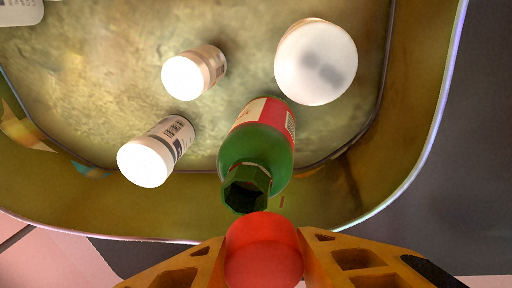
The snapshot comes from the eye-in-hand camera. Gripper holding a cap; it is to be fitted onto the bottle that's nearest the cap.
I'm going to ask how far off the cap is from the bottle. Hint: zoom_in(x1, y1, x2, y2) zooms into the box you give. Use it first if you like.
zoom_in(220, 140, 360, 280)
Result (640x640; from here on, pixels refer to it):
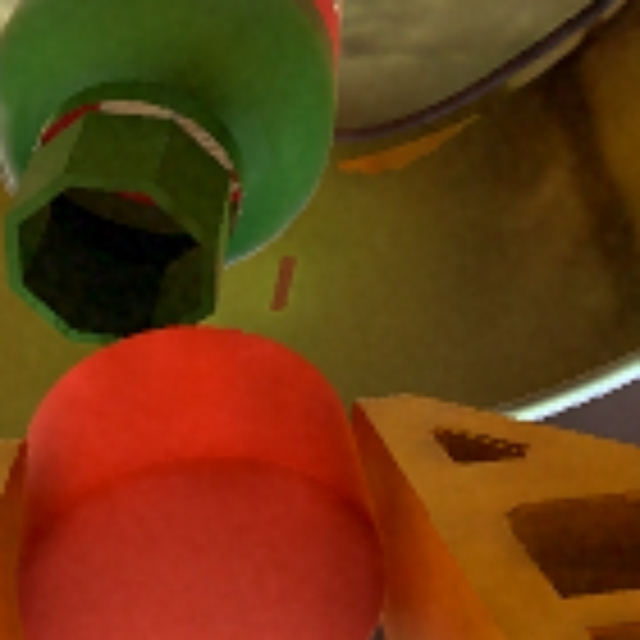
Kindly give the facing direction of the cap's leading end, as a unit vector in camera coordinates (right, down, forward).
[-0.06, -0.39, 0.92]
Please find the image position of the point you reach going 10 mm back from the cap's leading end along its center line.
(198, 554)
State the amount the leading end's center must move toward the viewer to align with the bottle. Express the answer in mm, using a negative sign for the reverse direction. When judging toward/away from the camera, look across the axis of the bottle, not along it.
+2.9
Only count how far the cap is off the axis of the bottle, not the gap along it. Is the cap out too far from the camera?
Yes
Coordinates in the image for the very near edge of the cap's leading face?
(219, 322)
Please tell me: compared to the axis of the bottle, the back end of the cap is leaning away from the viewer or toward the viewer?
Toward
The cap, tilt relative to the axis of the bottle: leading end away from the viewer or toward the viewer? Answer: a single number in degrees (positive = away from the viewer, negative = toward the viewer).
+8
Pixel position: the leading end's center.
(188, 455)
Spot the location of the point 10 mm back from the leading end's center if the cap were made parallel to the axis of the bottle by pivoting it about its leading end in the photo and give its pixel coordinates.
(169, 561)
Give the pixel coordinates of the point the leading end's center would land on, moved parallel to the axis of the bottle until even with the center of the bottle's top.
(212, 316)
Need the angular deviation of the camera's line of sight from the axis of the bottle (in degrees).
42°
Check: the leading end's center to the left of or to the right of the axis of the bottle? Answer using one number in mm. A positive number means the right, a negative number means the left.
+10.9
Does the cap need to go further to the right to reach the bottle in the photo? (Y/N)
N
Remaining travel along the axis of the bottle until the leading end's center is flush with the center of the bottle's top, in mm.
16.7 mm
